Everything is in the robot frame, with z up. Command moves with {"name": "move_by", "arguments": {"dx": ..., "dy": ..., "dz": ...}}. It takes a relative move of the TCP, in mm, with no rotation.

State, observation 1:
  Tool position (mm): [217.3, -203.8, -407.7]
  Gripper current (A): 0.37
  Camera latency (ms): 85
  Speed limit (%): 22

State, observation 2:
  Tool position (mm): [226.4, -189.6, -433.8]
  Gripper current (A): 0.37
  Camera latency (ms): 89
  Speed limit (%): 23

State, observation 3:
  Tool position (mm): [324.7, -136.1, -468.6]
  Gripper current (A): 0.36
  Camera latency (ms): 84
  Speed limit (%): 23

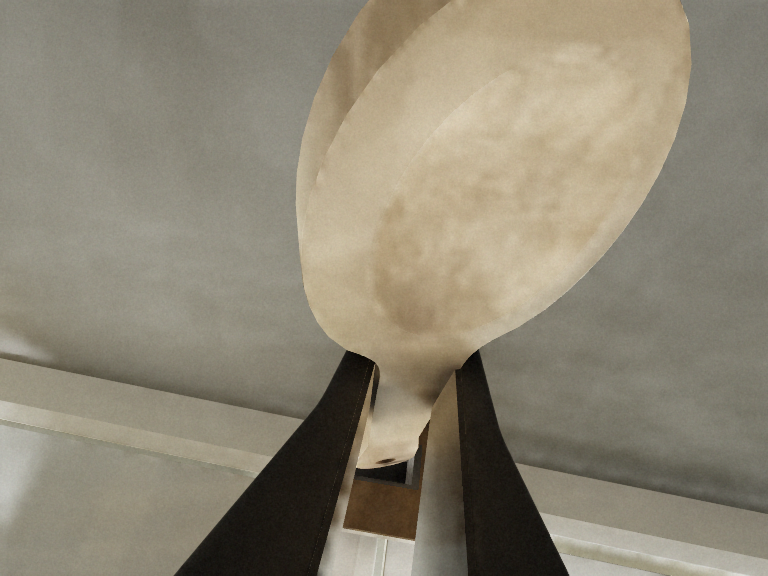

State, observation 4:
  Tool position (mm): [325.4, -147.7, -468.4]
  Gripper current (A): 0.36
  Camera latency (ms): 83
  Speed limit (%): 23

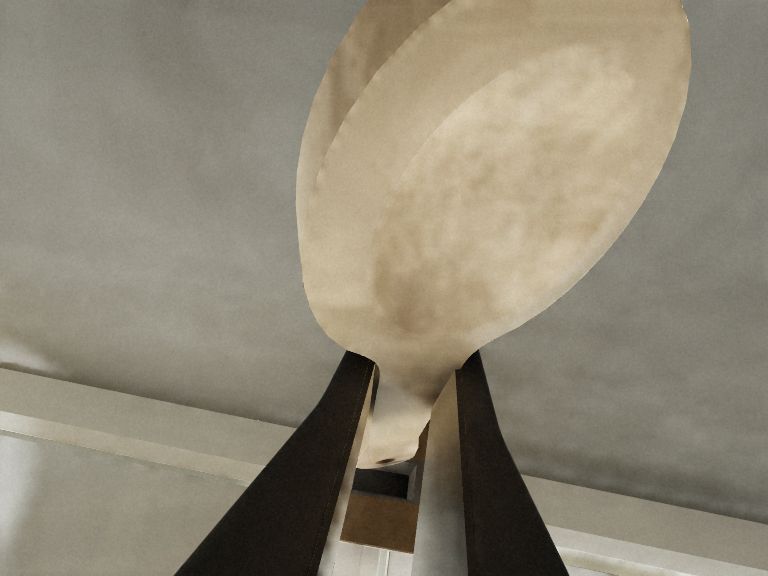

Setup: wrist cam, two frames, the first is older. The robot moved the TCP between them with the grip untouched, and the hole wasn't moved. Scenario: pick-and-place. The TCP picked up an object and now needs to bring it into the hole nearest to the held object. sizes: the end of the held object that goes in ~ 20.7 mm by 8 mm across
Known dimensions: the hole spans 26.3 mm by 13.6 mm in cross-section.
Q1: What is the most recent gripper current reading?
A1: 0.36 A
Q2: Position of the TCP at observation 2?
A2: [226.4, -189.6, -433.8]
